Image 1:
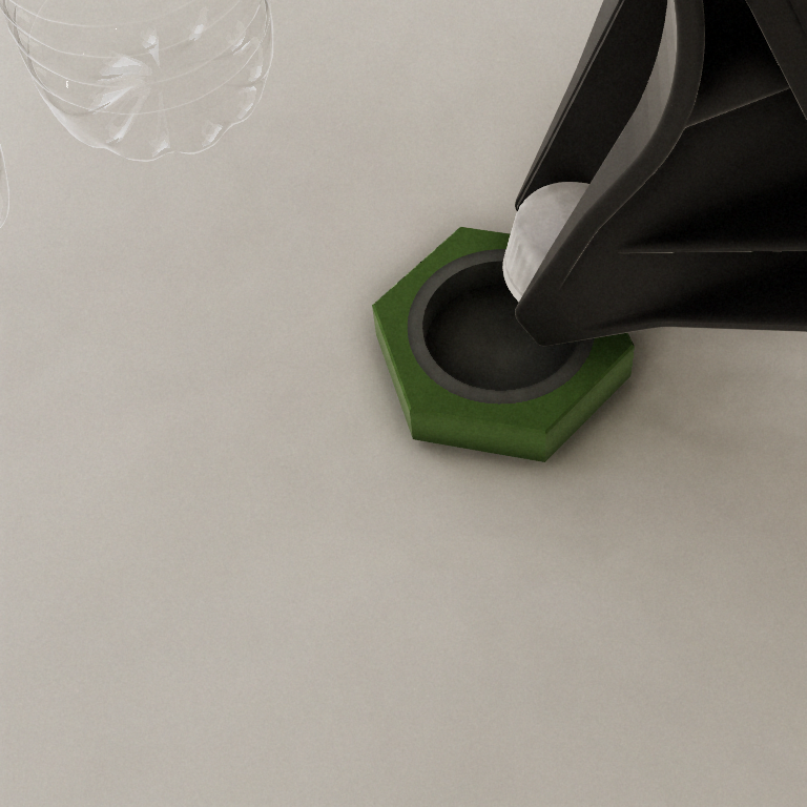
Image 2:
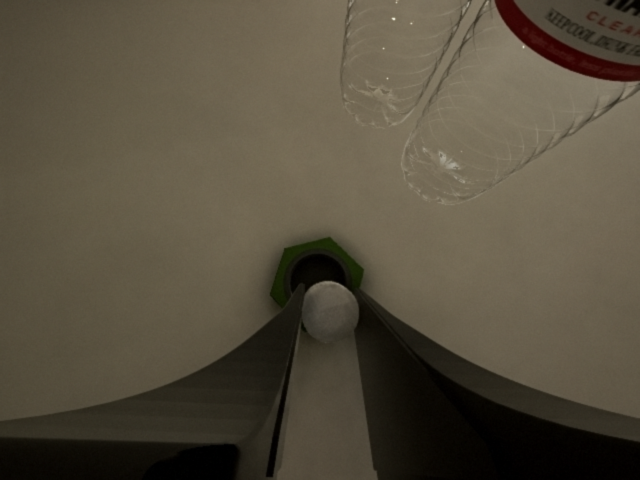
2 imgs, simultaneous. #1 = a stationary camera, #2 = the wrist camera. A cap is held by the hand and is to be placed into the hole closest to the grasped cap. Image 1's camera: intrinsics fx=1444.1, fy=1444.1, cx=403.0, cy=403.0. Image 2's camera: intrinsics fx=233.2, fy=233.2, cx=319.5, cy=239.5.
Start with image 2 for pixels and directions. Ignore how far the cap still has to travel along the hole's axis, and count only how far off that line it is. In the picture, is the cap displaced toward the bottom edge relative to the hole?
Yes

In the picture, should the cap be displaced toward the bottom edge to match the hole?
No

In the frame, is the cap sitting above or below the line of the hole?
Below

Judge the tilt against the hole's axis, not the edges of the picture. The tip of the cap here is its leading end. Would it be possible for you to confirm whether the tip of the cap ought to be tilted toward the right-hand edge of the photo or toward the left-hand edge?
It ought to be tilted toward the right-hand edge.

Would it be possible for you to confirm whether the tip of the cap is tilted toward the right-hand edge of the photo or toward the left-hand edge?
It is tilted toward the left-hand edge.

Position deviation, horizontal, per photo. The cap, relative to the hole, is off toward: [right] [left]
Right

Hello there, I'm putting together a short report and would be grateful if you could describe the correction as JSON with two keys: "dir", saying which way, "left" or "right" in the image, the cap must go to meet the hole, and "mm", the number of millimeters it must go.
{"dir": "left", "mm": 5.3}

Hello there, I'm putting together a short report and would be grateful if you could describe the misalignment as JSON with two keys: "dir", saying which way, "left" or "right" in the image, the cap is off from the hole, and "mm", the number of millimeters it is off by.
{"dir": "right", "mm": 5.3}

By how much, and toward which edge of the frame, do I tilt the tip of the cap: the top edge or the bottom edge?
11° toward the bottom edge
